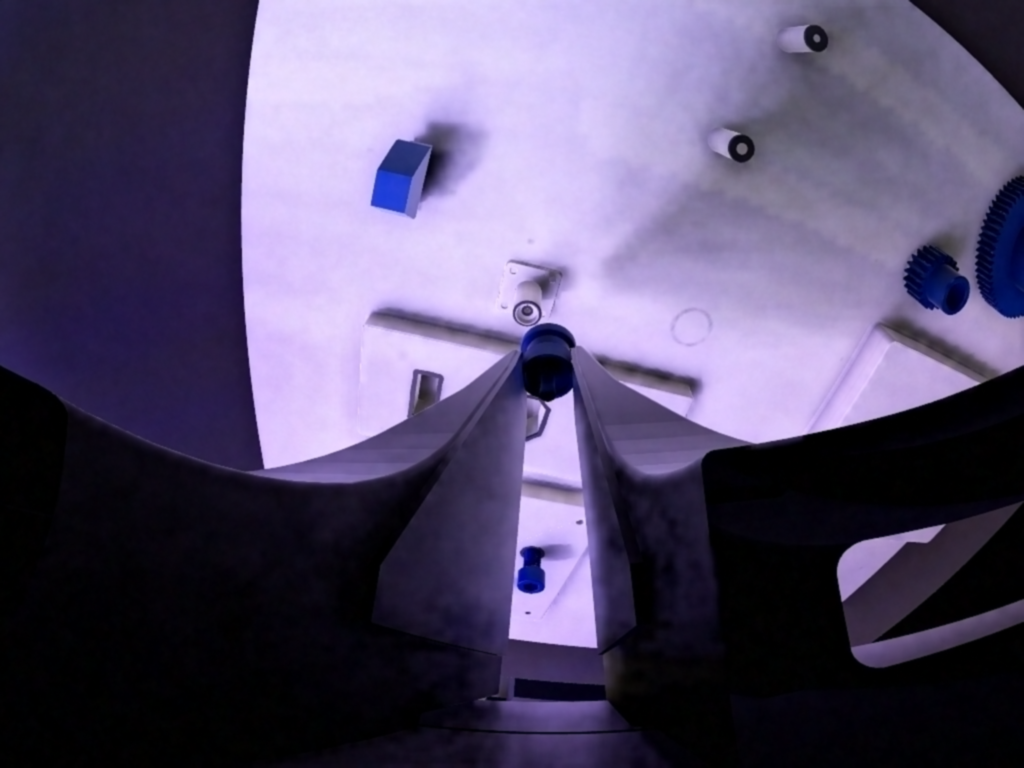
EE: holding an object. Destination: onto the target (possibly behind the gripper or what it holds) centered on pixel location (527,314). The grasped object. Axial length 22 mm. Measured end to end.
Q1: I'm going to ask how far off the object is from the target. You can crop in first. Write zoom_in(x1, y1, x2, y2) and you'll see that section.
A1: zoom_in(470, 260, 610, 400)
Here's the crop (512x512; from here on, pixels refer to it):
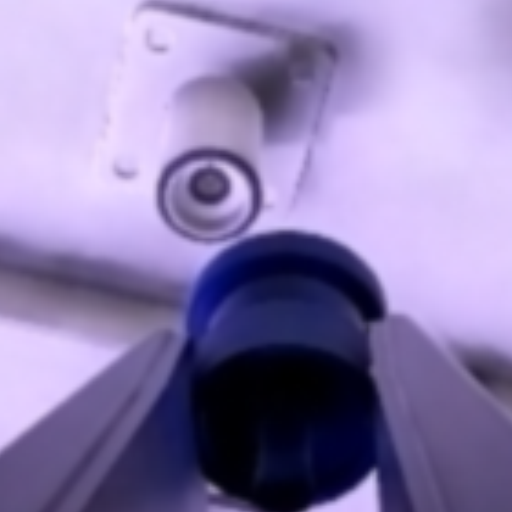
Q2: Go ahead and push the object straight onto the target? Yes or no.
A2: No. Shift the object 6.1 mm left and 2.0 mm to the near side. Then guide it straight on.
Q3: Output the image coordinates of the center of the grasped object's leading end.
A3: (287,314)
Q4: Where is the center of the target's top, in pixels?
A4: (209,198)
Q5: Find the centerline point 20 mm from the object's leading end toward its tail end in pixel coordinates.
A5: (289,483)
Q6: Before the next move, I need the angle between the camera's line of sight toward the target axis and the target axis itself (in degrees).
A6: 27°
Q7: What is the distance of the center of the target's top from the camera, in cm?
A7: 13.9 cm
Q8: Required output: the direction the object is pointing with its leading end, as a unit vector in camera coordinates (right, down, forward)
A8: [0.06, -0.59, 0.80]
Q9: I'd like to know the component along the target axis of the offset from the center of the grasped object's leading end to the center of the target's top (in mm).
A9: 14.3 mm
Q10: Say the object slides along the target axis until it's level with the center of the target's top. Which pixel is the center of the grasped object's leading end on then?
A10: (285,222)
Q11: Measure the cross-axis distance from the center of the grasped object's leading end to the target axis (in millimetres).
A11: 6.4 mm
